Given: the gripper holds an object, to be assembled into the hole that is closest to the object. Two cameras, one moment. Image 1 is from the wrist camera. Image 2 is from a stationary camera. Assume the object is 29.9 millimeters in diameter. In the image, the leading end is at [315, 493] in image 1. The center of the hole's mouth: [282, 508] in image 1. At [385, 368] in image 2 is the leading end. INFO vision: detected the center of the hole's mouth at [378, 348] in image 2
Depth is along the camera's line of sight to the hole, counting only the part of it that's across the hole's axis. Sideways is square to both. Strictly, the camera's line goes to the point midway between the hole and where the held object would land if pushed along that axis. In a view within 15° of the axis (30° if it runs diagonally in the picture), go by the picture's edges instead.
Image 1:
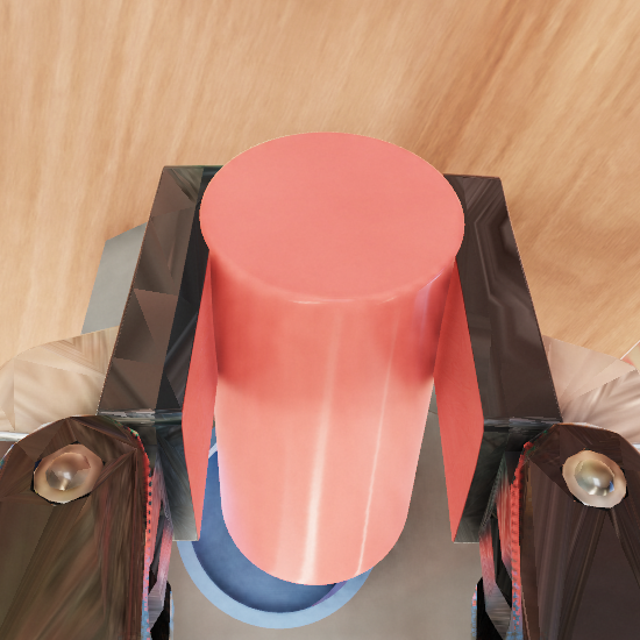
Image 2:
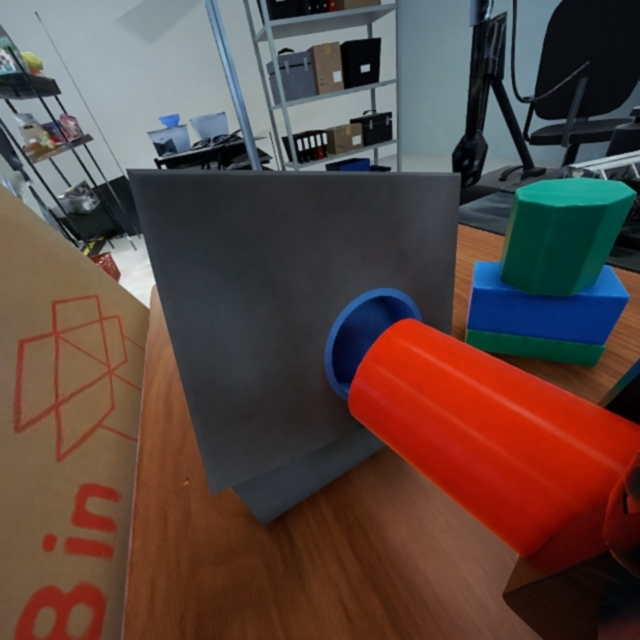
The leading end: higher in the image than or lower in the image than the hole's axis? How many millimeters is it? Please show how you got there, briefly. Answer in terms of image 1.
Leading end at [315, 493], hole at [282, 508]
Gap along the axis ≈ 7.2 mm
Pushed straight in, it lands at [306, 501]
Its miss has a component of 7.7 px toward the top of the picture
Scale that way ≈ 6.32 px/mm
Offset = 7.7 / 6.32 = 1.2 mm
=> higher, 1.2 mm
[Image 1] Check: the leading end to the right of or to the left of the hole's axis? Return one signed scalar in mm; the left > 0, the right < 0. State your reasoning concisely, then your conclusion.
Leading end at [315, 493], hole at [282, 508]
Gap along the axis ≈ 7.2 mm
Pushed straight in, it lands at [306, 501]
Its miss has a component of 23.7 px to the right
Scale that way ≈ 5.9 px/mm
Offset = 23.7 / 5.9 = 4.0 mm
=> -4.0
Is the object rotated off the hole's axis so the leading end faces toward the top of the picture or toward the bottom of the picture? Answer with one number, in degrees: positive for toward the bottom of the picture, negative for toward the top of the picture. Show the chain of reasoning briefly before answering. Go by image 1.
Leading end at [315, 493]
50 mm back along its center line: [329, 272]
If it were straight, that would be at [412, 403]
The difference has a component of 135.1 px toward the top of the picture
At about 8.19 px/mm, that's 135.1 / 8.19 = 16.5 mm
Its tail end leans asin(16.5 / 50) = 19° that way, so its leading end points toward the bottom of the picture
=> 19
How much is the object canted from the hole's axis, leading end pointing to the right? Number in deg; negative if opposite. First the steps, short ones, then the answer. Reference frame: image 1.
Leading end at [315, 493]
50 mm back along its center line: [329, 272]
If it were straight, that would be at [412, 403]
The difference has a component of 74.1 px to the left
At about 8.39 px/mm, that's 74.1 / 8.39 = 8.8 mm
Its tail end leans asin(8.8 / 50) = 10° that way, so its leading end points to the right
=> 10
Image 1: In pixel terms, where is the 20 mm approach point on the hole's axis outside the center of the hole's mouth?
[307, 483]
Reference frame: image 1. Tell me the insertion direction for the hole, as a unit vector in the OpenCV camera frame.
[-0.26, 0.50, 0.82]
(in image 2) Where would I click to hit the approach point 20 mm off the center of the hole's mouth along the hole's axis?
[434, 376]
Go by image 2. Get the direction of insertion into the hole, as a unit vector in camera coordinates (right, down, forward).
[-0.45, -0.23, 0.86]
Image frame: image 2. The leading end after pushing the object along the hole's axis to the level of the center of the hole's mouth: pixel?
[368, 359]
